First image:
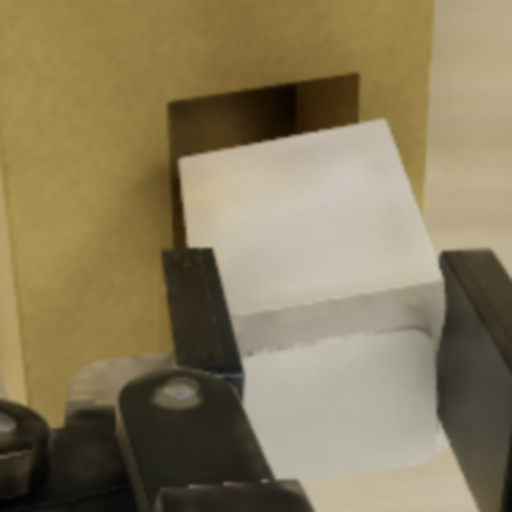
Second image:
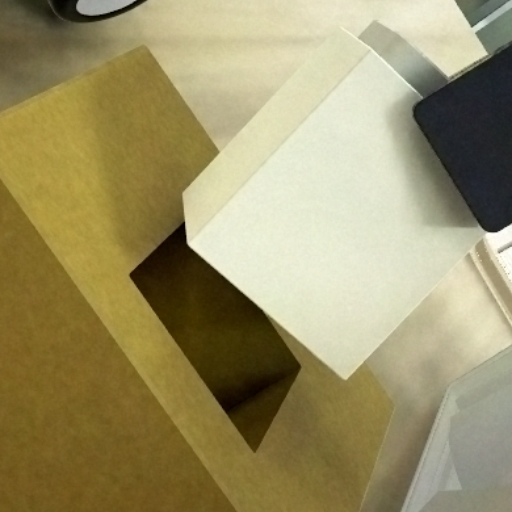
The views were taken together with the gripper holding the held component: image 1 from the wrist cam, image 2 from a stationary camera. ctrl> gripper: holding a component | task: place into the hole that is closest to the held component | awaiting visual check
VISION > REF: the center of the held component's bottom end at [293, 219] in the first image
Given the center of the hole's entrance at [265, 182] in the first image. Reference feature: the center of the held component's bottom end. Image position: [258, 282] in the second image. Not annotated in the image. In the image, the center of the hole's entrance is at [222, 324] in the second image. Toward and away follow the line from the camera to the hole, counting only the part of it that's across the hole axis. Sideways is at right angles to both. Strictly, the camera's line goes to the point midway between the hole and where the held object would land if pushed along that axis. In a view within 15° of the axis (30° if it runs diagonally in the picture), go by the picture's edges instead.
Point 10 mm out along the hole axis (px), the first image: [289, 204]
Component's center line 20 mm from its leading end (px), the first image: [311, 300]
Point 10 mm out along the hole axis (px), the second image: [271, 294]
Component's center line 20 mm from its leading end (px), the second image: [345, 190]
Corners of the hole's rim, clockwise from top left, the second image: [128, 274], [193, 212], [301, 367], [254, 454]
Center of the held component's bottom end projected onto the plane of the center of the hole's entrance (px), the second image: [210, 311]
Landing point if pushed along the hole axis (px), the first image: [270, 197]
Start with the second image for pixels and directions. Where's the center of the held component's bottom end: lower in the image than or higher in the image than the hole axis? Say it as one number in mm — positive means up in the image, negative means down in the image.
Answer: 2.7
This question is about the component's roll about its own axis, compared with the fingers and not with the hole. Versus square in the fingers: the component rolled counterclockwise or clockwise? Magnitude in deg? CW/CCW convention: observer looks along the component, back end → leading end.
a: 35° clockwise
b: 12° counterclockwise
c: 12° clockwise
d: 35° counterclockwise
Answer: b
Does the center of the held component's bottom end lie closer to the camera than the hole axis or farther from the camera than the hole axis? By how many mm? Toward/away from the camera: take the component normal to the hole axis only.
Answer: 1.2 mm closer
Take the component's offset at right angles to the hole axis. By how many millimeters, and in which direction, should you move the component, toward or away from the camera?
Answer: 1.2 mm away from the camera
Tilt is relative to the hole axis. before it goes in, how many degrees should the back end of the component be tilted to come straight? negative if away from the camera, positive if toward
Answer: +13°
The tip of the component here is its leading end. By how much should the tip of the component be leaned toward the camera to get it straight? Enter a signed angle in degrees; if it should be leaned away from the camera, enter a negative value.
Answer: -13°
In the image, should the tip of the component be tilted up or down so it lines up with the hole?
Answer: up
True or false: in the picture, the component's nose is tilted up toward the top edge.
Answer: False
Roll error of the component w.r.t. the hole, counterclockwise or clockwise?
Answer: Counterclockwise
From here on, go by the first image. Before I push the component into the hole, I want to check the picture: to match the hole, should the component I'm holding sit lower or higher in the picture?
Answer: higher
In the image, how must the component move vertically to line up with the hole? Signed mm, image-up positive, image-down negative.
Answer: +1.3 mm
